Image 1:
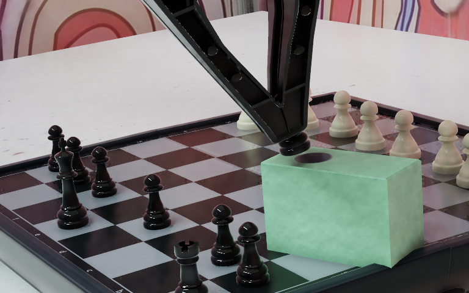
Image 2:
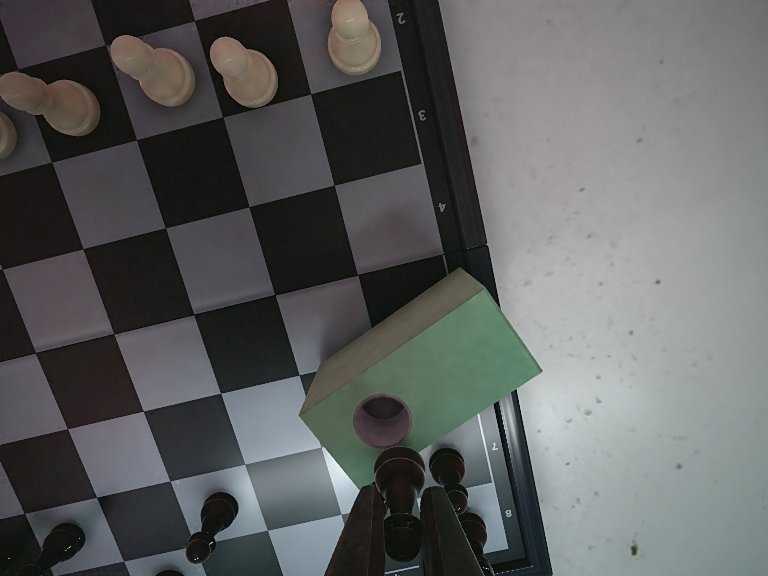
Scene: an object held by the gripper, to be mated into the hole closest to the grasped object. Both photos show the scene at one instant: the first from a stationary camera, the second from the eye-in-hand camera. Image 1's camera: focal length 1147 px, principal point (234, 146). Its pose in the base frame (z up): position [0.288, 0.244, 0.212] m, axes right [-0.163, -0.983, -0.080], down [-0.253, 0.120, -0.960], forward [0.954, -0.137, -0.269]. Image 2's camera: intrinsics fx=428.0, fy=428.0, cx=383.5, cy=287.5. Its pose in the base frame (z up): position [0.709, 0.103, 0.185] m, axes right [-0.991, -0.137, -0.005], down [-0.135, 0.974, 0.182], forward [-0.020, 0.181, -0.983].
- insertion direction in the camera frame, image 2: [0.00, -0.18, 0.98]
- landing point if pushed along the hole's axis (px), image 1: (297, 163)
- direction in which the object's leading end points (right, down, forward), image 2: [0.00, -0.39, 0.92]
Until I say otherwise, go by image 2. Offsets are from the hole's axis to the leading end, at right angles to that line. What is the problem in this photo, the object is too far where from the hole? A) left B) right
B
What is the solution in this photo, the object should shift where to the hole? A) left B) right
A
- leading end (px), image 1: (296, 149)
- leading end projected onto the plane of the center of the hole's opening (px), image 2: (398, 451)
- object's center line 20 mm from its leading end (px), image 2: (402, 544)
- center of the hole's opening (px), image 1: (313, 157)
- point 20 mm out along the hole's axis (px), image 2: (381, 469)
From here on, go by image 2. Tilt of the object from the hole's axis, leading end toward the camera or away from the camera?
toward
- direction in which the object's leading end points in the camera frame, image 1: [0.28, 0.90, 0.32]
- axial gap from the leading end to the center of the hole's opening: 0.006 m
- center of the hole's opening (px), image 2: (382, 421)
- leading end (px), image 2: (399, 465)
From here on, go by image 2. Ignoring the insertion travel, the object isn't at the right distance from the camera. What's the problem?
It's too far from the camera.
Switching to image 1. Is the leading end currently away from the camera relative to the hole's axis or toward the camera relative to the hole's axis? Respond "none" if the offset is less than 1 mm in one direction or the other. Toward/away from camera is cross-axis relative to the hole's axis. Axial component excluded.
toward
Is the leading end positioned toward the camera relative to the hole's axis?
yes
